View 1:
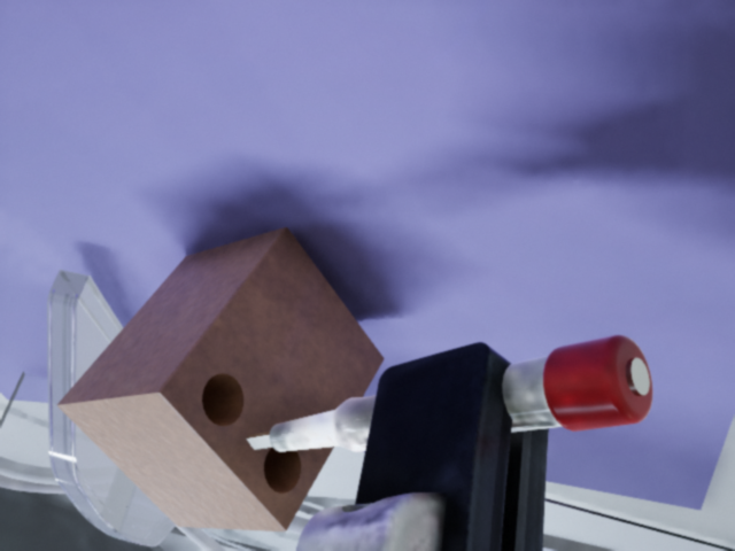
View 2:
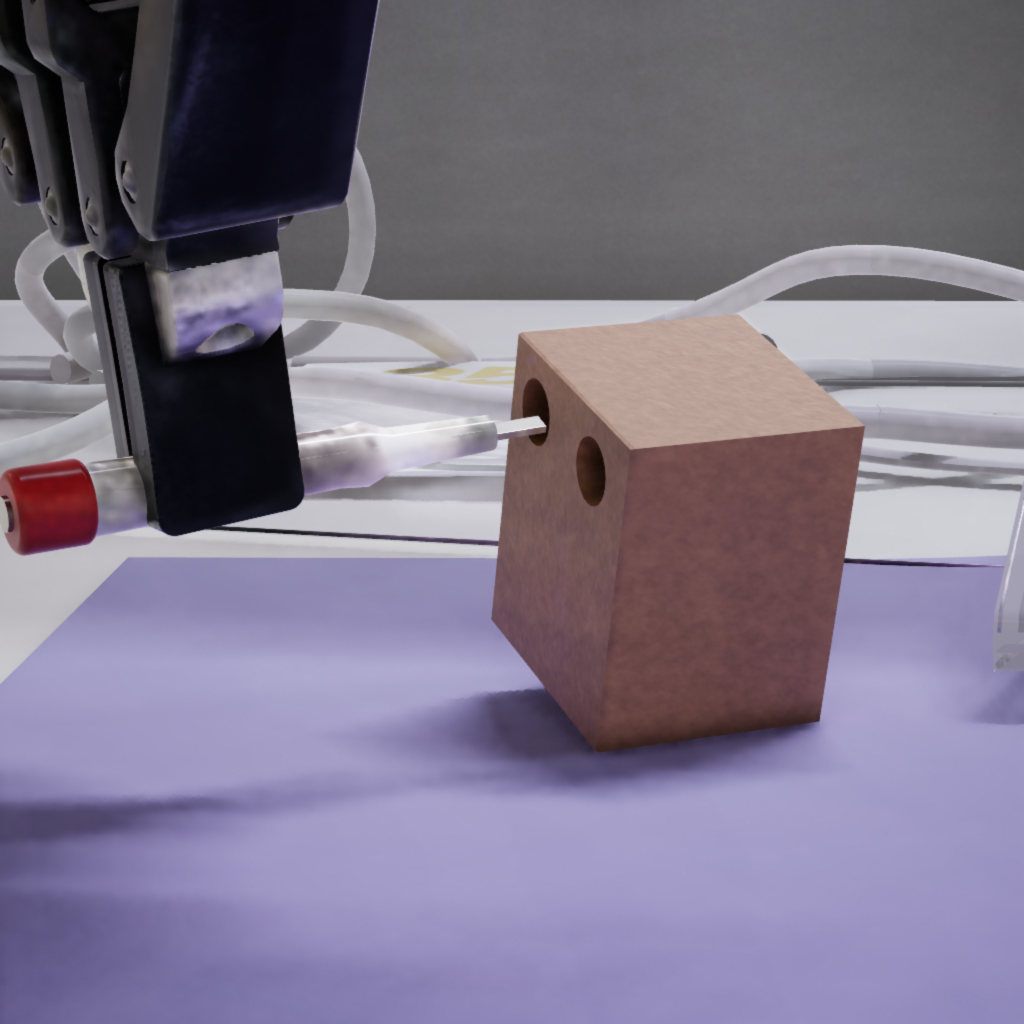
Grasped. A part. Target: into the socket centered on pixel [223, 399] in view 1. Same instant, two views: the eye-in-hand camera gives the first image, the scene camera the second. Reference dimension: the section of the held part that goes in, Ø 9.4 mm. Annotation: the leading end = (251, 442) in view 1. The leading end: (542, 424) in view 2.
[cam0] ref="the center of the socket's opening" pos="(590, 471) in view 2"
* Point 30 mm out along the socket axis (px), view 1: (332, 388)
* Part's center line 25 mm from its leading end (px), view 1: (341, 427)
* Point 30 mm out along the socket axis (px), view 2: (397, 491)
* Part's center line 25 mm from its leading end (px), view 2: (385, 450)
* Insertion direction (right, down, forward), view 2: [0.92, -0.10, 0.38]
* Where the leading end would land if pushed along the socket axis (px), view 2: (572, 421)
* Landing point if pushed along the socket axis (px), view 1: (235, 443)
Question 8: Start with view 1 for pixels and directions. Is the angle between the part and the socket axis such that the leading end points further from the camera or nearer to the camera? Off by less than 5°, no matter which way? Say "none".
none
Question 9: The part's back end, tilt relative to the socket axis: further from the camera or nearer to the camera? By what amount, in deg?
1.0° nearer
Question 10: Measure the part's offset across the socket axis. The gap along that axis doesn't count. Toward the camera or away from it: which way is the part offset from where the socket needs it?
Away
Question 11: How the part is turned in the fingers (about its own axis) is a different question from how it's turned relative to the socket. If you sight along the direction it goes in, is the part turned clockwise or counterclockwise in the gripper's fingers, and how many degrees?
Clockwise, 24.8 degrees
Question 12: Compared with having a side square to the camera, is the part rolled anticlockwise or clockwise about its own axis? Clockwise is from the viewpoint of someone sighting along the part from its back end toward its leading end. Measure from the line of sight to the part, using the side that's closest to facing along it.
Anticlockwise
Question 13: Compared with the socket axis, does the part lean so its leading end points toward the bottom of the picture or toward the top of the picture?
Down
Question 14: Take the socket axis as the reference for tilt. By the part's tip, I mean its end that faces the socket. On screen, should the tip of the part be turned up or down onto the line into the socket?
up
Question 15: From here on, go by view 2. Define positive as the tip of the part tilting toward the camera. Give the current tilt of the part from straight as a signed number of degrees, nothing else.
-2.2
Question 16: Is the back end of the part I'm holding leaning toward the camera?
Yes.
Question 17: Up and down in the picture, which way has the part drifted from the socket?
Up
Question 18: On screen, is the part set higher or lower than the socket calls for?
higher
